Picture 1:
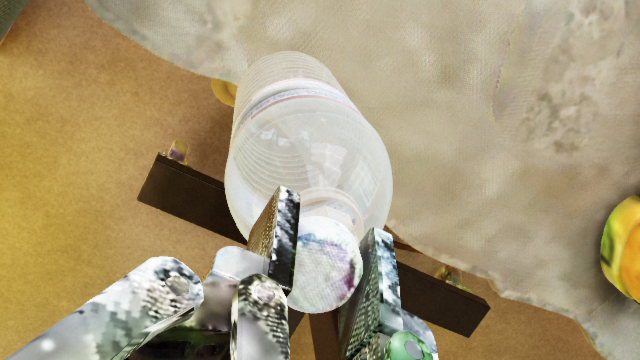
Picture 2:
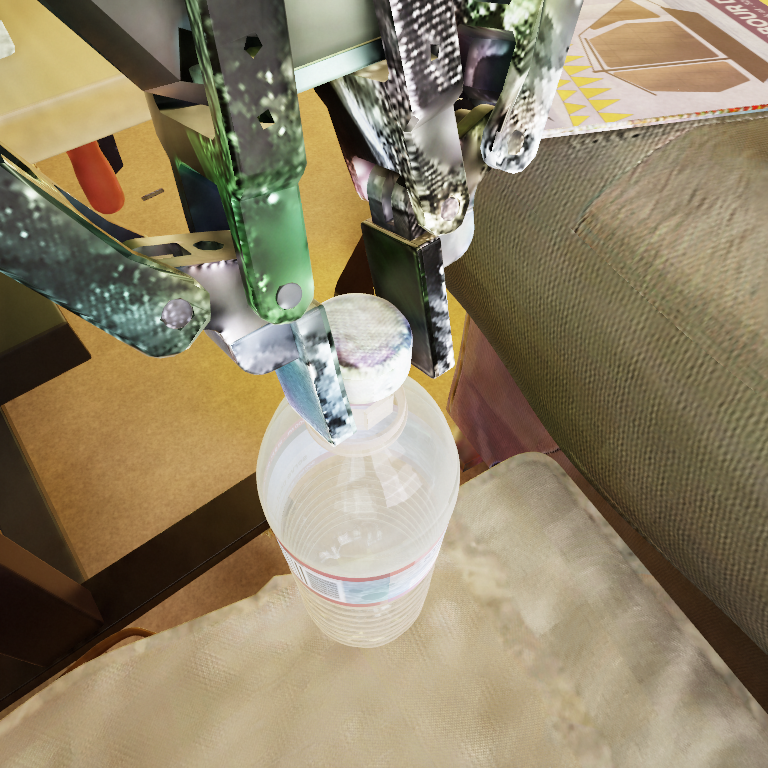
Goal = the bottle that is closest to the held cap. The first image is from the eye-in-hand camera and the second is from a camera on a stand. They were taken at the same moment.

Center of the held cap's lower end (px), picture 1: (313, 257)
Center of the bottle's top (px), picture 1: (326, 248)
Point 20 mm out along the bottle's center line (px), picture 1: (335, 284)
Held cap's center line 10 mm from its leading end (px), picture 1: (317, 274)
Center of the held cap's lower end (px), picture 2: (357, 358)
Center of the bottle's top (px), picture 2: (354, 379)
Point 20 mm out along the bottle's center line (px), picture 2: (351, 327)
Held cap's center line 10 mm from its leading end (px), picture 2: (356, 333)
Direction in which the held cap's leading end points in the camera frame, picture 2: [-0.04, 0.55, 0.83]
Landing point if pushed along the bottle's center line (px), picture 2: (357, 365)
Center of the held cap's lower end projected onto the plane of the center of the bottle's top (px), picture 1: (312, 252)
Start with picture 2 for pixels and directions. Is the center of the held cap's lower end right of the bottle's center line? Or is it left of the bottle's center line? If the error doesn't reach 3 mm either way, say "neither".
neither
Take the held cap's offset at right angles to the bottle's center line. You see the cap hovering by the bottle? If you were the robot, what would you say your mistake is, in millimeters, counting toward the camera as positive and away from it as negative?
-4 mm
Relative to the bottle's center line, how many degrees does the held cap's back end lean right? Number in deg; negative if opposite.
1
